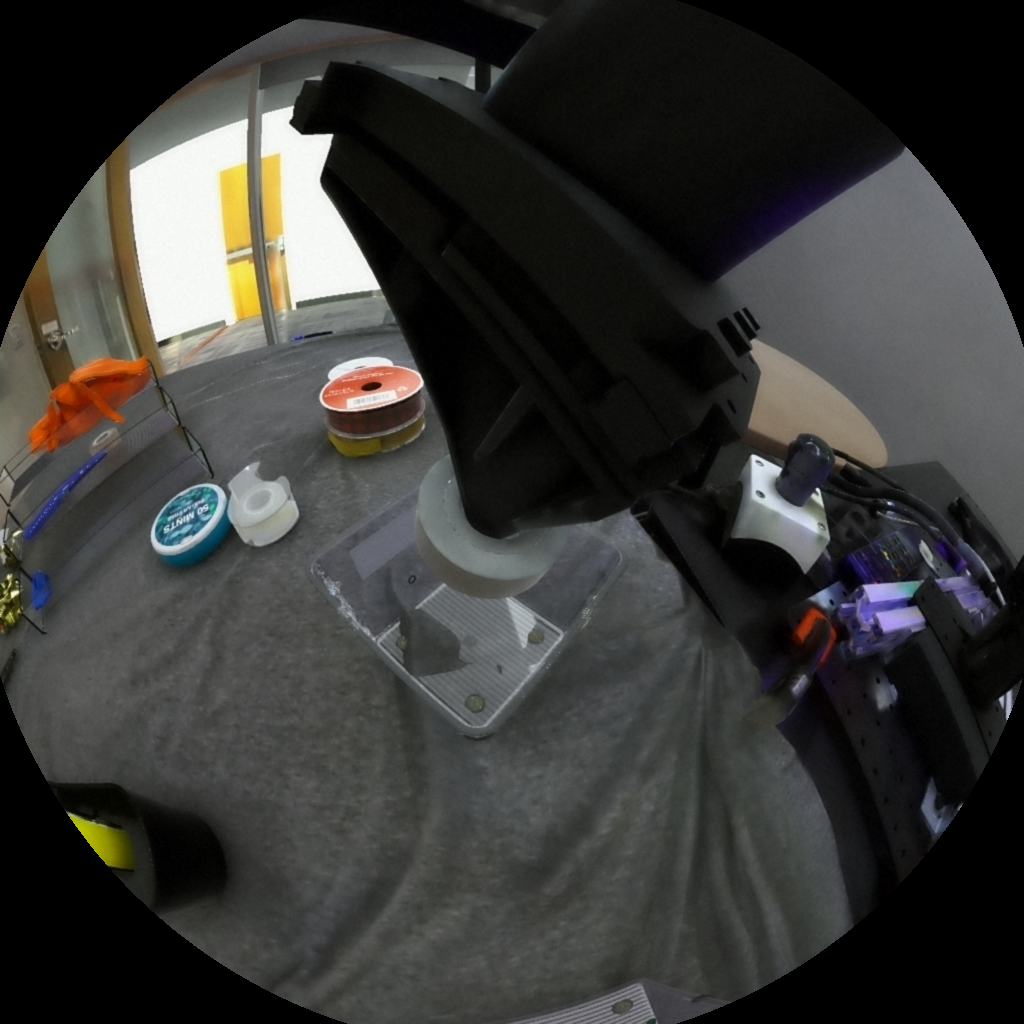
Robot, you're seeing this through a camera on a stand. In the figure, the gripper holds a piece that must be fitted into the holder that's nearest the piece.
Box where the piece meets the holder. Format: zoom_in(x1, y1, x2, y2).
zoom_in(140, 370, 700, 930)
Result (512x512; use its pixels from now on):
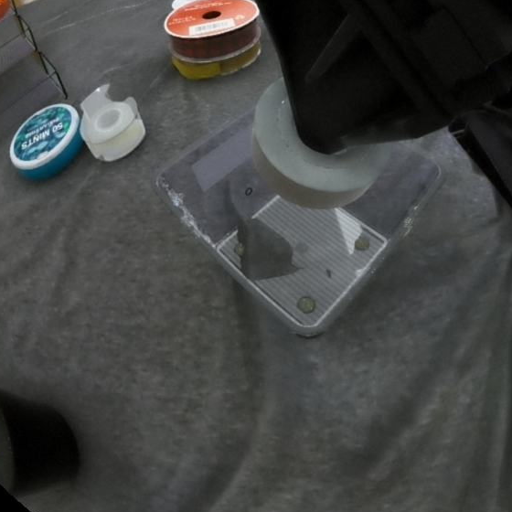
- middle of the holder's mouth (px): (299, 174)
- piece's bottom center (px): (316, 148)
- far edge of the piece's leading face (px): (318, 97)
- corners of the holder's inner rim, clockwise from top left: (149, 177), (295, 79), (446, 166), (311, 336)
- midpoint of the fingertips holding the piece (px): (319, 136)
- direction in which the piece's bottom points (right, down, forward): [-0.28, 0.54, 0.79]
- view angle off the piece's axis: 33 deg
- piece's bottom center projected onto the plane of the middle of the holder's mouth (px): (315, 165)

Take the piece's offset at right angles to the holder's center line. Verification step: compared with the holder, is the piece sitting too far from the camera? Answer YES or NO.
YES

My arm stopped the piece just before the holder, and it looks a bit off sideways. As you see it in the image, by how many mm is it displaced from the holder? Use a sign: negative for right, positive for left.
-7.1 mm

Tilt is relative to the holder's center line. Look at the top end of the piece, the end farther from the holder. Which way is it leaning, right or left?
Right

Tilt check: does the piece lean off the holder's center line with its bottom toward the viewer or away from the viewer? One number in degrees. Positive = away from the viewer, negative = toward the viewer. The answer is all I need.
12
